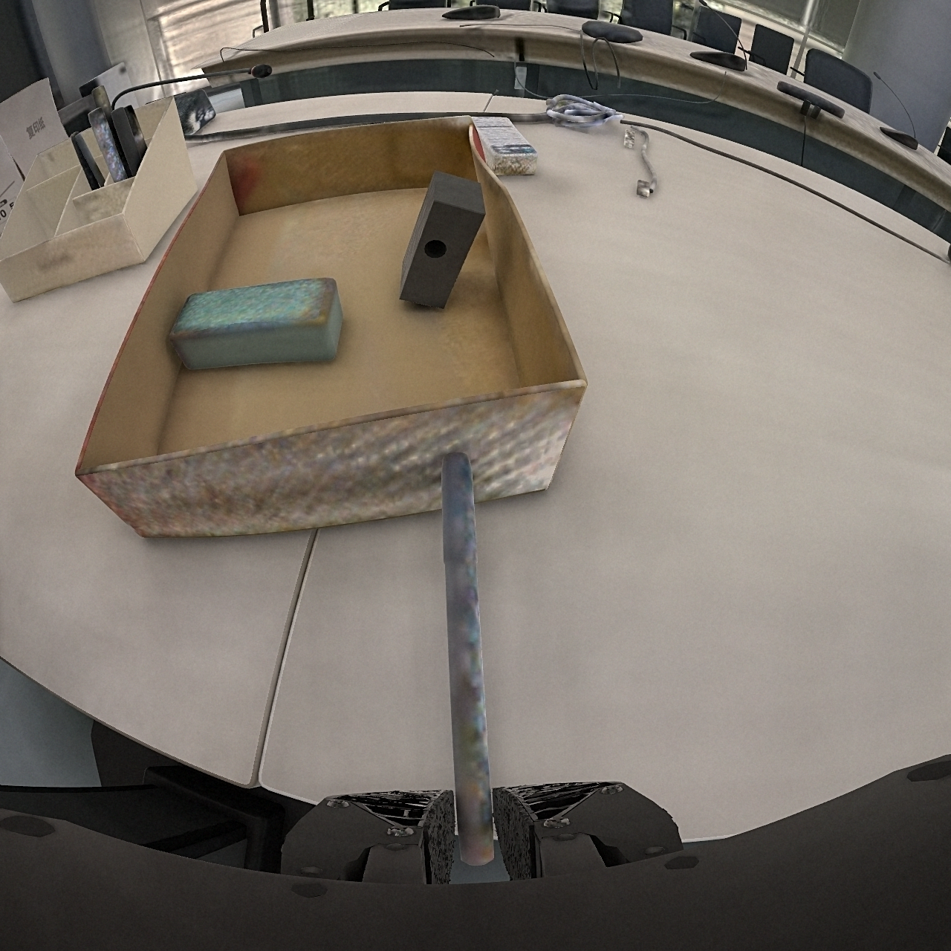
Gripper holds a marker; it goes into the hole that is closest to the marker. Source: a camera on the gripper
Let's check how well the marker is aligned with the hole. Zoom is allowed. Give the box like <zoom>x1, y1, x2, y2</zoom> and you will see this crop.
<zoom>180, 120, 660, 600</zoom>
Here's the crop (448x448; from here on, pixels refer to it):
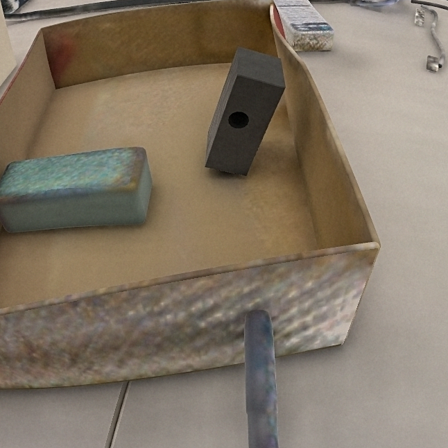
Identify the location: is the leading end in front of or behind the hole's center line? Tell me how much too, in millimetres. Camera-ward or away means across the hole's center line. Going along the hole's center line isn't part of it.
Behind, 4 mm
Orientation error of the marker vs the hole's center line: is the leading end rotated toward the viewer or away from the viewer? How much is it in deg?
0 degrees
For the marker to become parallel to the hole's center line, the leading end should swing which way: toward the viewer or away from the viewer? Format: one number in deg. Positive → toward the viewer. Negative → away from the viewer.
0
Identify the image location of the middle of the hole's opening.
[238, 120]
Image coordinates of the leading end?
[257, 314]
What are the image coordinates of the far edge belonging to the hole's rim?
[238, 128]
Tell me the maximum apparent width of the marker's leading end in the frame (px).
26 px
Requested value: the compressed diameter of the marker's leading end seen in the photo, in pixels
14 px
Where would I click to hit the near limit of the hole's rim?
[238, 111]
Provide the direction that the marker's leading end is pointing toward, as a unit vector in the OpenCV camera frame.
[-0.06, -0.86, 0.51]
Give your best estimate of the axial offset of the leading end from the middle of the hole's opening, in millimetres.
140 mm
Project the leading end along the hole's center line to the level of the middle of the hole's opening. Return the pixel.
[251, 125]
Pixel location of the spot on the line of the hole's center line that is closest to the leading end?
[239, 309]
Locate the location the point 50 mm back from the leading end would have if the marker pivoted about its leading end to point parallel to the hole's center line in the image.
[263, 429]
